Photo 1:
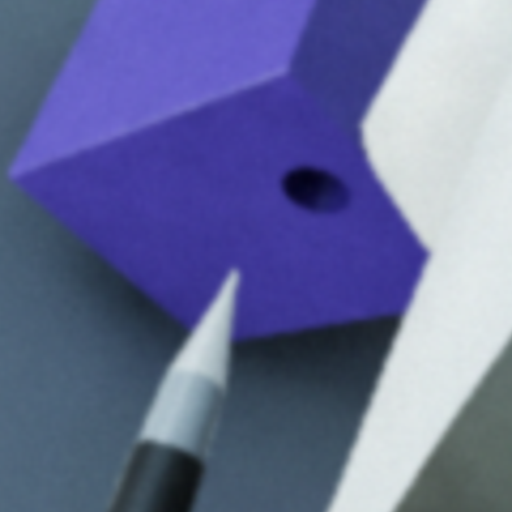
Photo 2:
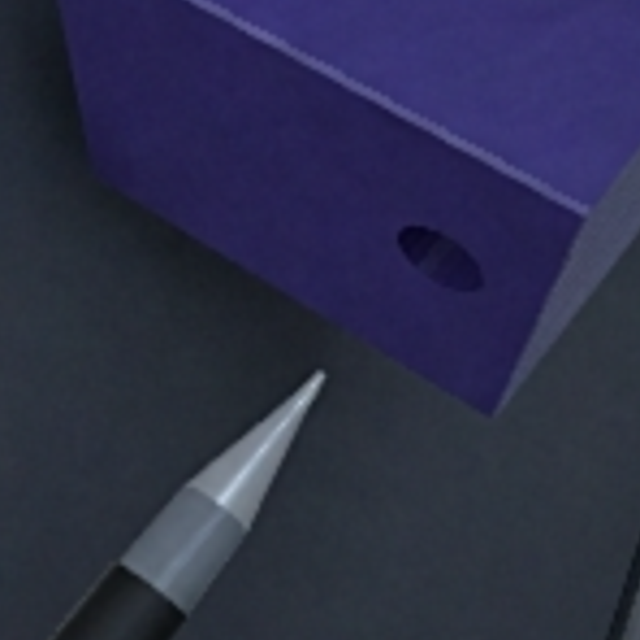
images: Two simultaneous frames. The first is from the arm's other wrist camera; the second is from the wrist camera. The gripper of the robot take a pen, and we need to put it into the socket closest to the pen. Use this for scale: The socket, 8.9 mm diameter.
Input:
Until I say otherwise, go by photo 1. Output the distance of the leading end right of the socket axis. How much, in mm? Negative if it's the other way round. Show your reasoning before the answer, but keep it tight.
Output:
Leading end at (235, 272), socket at (316, 191)
Gap along the axis ≈ 17.2 mm
Pushed straight in, it lands at (279, 159)
Its miss has a component of 46.1 px left
Scale that way ≈ 8.12 px/mm
Offset = 46.1 / 8.12 = 5.7 mm
=> -5.7

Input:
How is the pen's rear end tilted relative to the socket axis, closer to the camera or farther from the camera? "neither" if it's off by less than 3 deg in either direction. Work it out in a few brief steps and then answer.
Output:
If it were straight, the pen would be seen about 59° from end-on
It's seen about 61° from end-on
Its rear end leans 61 - 59 = 2° farther from the camera, so its leading end points closer to the camera
=> neither

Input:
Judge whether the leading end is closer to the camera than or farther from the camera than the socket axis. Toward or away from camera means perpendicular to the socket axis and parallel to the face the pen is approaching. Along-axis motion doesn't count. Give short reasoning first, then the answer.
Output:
Photo 1: leading end at (235, 272), socket at (316, 191)
Photo 2: leading end at (322, 374), socket at (440, 259)
Let g be the gap along the axis, d the offset away from photo 1's camera, and s the offset to the right in photo 1
s ≈ -5.7 mm
In photo 1 it looks 11.8 mm out along the axis: 0.81 g + 0.58 d + 0.01 s = 11.8
In photo 2 it looks -1.9 mm across the axis (right is positive): -0.65 d + 0.76 s = -1.9
Solving: g = 17.3 mm, d = -3.7 mm
=> Closer
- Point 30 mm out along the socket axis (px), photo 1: (242, 396)
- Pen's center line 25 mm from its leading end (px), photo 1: (165, 466)
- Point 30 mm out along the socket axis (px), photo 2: (239, 516)
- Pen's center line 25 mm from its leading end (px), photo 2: (143, 600)
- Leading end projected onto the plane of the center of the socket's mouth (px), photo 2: (442, 219)
